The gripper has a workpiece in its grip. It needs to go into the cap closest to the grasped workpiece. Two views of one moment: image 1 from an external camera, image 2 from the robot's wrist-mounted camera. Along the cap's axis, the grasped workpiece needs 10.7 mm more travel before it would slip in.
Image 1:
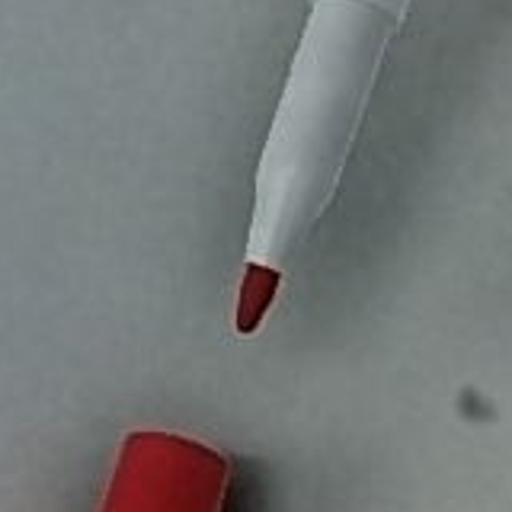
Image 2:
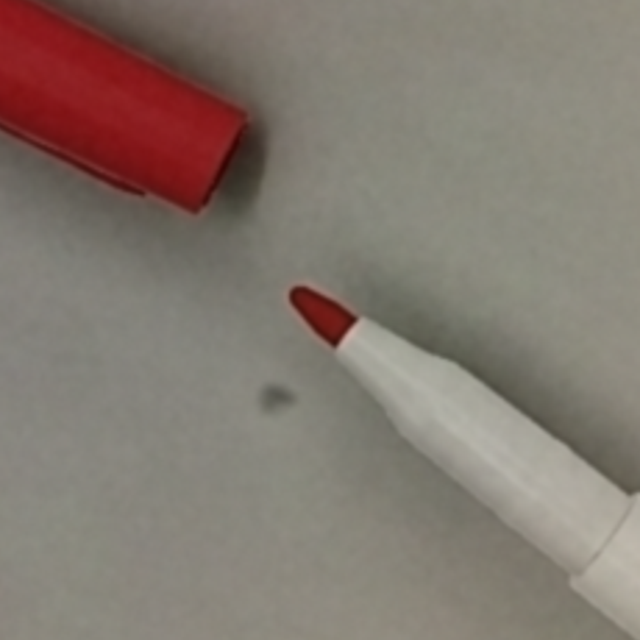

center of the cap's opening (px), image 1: [177, 452]
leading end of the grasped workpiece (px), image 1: [242, 333]
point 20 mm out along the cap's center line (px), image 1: [231, 272]
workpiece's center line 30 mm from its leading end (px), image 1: [338, 57]
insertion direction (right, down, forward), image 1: [-0.25, 0.82, -0.51]
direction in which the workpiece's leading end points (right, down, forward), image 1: [-0.32, 0.90, -0.29]
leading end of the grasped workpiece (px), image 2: [291, 289]
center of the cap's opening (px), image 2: [224, 165]
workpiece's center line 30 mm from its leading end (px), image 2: [556, 500]
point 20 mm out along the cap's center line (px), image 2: [416, 261]
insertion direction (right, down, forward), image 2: [-0.89, -0.45, -0.03]
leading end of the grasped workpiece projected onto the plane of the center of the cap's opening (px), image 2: [185, 236]
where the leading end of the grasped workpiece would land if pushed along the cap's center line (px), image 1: [212, 437]

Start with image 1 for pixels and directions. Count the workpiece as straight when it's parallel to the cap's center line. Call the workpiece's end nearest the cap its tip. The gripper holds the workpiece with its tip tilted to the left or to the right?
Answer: The tip is tilted to the left.

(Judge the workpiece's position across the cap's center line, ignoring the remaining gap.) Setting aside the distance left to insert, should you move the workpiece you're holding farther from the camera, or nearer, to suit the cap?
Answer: Farther

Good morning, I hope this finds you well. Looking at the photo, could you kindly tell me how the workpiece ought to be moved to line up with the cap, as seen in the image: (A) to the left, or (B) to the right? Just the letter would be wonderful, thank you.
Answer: A

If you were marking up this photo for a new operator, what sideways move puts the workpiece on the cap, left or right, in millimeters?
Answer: Left, 3 mm

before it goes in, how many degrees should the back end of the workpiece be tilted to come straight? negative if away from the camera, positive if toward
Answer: -14°

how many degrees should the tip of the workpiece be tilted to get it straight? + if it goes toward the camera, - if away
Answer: +14°

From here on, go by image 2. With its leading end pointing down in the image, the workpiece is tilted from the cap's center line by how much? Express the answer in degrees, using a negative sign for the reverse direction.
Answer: -12

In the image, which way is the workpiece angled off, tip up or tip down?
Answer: Tip up
